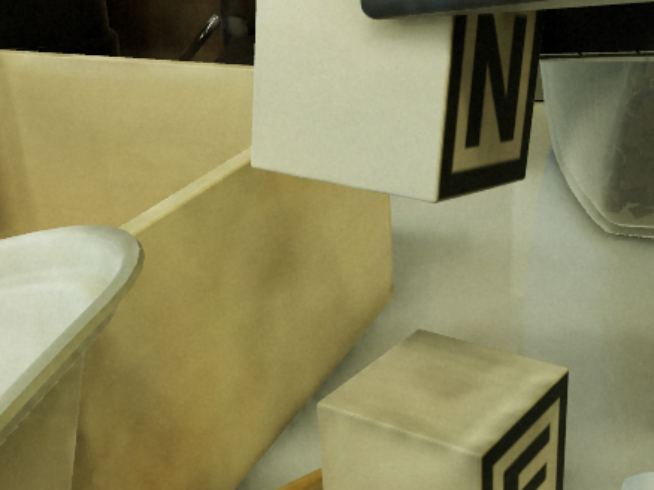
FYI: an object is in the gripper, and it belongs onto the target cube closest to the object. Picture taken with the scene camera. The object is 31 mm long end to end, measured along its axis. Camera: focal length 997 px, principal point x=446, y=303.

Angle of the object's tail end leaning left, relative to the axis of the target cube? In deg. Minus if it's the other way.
-6
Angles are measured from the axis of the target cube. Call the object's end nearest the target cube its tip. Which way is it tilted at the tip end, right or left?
left
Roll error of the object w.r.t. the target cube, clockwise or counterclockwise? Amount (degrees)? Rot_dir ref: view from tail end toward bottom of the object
counterclockwise, 3°
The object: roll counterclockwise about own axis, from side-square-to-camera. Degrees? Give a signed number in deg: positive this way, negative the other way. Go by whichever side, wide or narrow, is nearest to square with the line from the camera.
-30
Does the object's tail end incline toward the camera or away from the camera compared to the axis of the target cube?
away
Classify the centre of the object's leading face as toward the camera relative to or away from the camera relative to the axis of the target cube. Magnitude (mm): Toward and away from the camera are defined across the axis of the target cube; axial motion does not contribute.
away, 3.2 mm
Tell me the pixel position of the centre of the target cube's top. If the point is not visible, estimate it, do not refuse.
x=446, y=383
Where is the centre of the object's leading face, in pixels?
x=393, y=174
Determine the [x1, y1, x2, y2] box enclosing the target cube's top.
[314, 325, 570, 457]
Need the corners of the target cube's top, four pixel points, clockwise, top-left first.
x=314, y=400, x=418, y=325, x=570, y=367, x=481, y=457
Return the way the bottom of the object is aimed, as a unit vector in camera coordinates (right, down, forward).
[-0.10, 0.95, 0.29]
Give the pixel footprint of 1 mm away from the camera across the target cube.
3.3
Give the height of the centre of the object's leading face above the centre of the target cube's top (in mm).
33.2 mm
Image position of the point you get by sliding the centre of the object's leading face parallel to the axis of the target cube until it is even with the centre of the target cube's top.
x=399, y=374
